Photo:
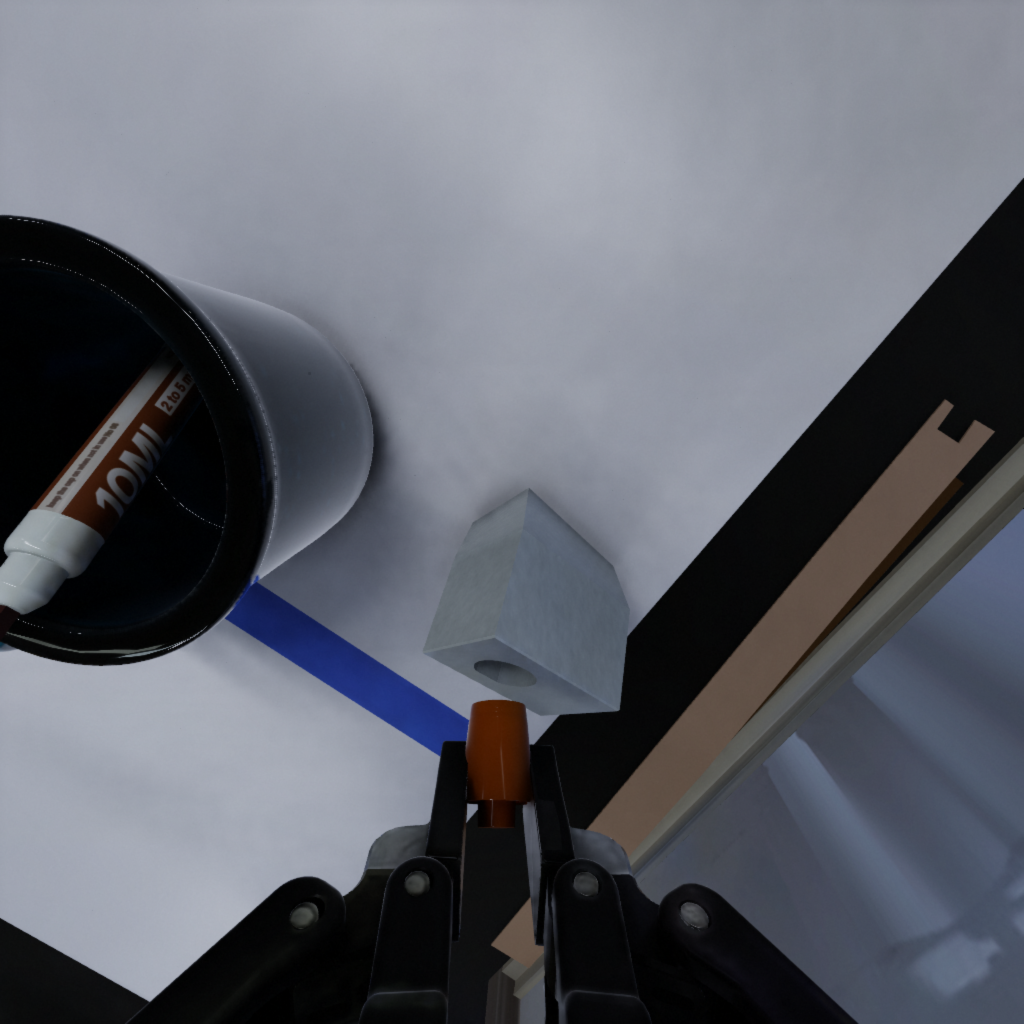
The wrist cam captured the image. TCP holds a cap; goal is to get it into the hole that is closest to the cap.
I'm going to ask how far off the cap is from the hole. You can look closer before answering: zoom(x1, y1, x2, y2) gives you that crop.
zoom(390, 600, 670, 880)
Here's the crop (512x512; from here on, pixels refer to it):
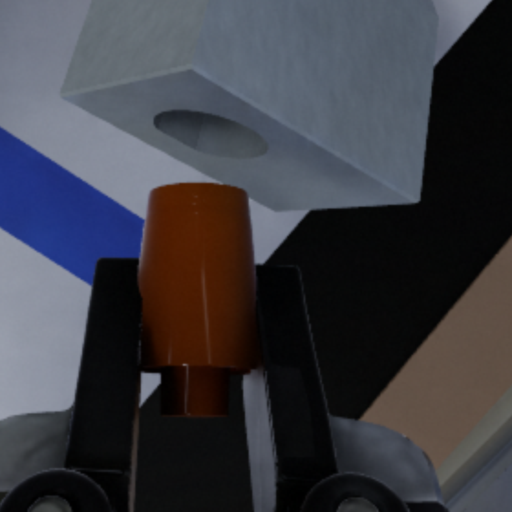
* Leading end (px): [198, 193]
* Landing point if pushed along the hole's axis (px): [213, 129]
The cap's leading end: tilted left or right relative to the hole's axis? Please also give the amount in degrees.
Left, 13 deg
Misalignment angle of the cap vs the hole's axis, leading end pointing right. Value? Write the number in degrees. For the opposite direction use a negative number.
-13
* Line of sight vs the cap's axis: 78 deg
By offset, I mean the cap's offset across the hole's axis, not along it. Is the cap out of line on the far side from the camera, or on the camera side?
On the camera side, 3.0 mm.
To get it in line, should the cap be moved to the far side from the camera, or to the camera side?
To the far side from the camera, 3.0 mm.
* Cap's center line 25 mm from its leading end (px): [194, 387]
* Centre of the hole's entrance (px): [210, 135]
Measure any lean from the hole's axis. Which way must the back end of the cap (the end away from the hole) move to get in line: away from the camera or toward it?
Toward it
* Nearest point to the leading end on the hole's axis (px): [195, 198]
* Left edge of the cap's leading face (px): [147, 192]
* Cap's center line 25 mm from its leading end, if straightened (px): [153, 381]
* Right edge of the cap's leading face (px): [248, 194]
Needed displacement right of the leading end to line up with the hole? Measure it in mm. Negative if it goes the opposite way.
-0.3
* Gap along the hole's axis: 10.0 mm
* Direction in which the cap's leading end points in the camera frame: [0.01, -0.84, 0.54]
